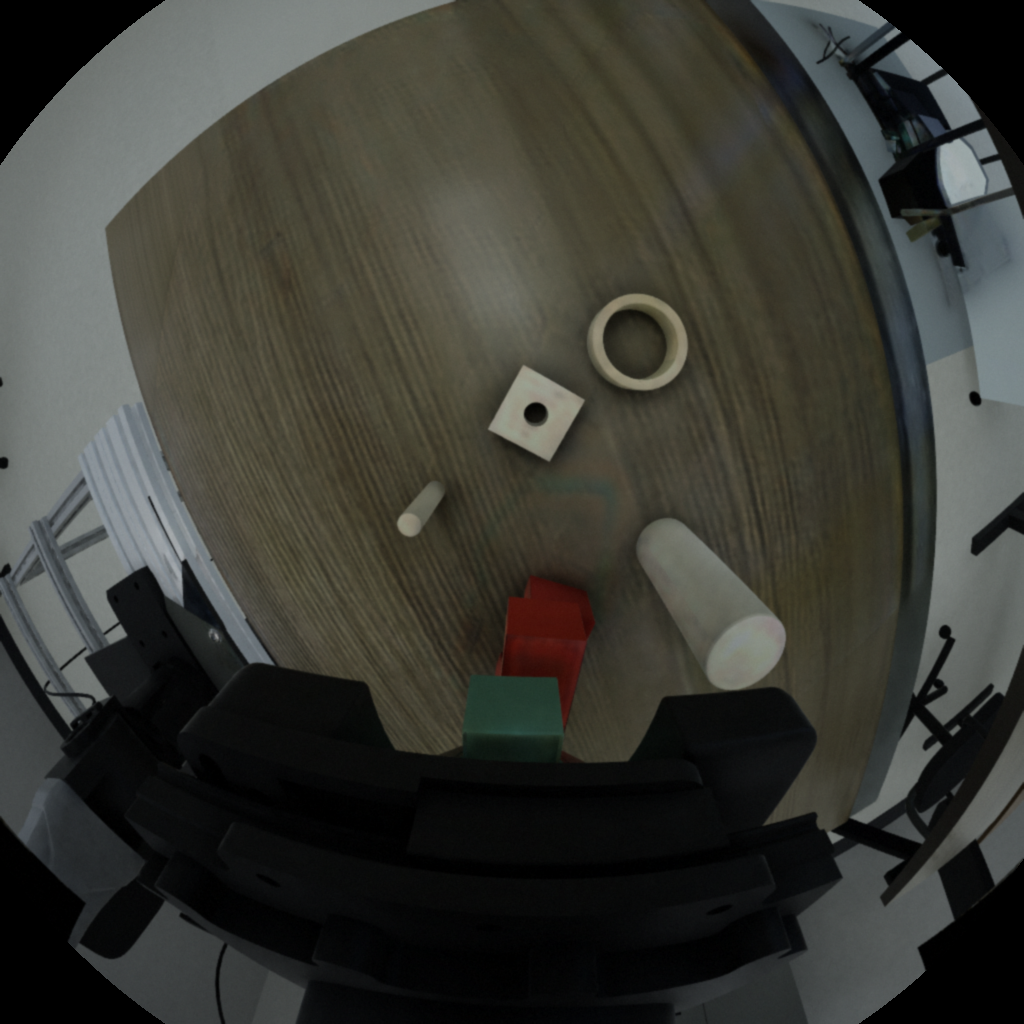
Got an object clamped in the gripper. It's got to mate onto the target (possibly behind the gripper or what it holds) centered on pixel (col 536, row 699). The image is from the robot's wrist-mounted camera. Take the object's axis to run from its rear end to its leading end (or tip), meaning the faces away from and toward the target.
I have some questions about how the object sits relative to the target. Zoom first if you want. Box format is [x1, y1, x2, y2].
[420, 570, 690, 840]
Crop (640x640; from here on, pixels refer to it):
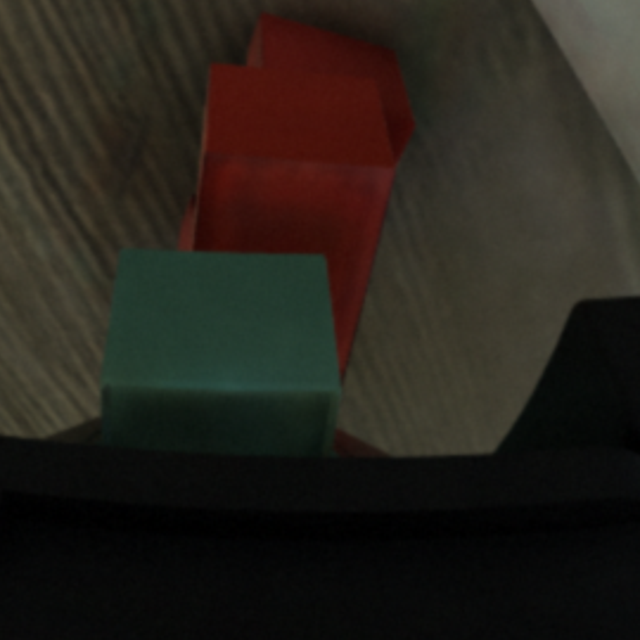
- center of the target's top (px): [275, 305]
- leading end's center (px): [216, 391]
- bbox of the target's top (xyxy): [170, 151, 399, 425]
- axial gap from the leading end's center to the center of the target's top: 12.7 mm
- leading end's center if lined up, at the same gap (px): [277, 359]
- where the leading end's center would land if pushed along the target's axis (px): [217, 337]

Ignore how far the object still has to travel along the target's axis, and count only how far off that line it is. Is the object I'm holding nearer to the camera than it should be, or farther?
It's farther than it should be.

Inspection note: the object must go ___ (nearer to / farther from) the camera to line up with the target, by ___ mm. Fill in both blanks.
Nearer to, 7.6 mm

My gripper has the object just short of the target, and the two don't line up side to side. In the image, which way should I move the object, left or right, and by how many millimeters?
Right, 9.6 mm

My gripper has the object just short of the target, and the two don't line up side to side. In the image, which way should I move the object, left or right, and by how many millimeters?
Right, 9.6 mm

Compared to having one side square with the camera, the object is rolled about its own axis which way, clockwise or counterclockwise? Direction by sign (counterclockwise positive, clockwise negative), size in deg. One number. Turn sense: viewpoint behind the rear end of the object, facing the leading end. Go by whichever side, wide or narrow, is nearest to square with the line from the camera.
-1.1
